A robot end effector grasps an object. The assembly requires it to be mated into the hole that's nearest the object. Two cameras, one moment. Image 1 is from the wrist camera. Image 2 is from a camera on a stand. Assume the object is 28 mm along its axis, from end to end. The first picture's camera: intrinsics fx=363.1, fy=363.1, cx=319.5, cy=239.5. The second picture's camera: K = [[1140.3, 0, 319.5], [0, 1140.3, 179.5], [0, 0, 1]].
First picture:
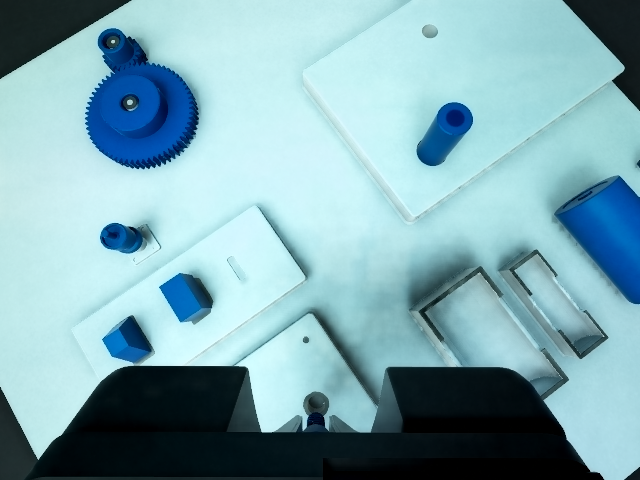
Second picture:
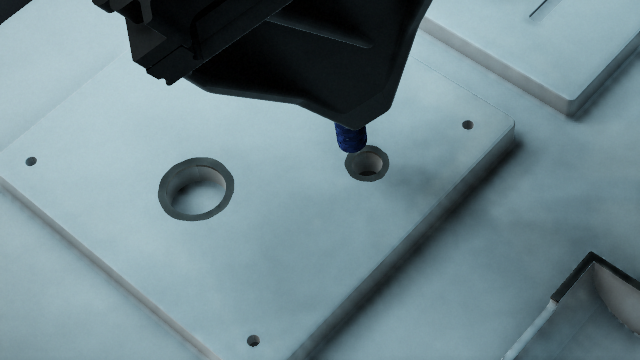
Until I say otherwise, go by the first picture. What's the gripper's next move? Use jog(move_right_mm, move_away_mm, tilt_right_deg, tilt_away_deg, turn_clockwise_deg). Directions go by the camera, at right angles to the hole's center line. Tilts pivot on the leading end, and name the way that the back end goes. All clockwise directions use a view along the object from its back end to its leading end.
jog(-0.5, -3.8, -1, -3, 0)
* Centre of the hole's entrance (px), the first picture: (316, 404)
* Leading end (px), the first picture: (315, 421)
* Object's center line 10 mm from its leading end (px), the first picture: (315, 429)
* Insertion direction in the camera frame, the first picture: [0.02, 0.16, 0.99]
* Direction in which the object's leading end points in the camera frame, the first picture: [0.00, 0.12, 0.99]
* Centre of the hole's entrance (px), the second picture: (367, 163)
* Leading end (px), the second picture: (352, 140)
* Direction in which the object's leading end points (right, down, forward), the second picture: [0.11, 0.54, 0.83]
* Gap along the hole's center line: 12.3 mm
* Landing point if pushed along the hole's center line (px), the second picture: (354, 166)
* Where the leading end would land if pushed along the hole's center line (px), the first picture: (316, 413)
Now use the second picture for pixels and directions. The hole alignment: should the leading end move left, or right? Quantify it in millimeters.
3.7 mm right
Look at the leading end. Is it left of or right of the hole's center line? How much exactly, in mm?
3.7 mm left
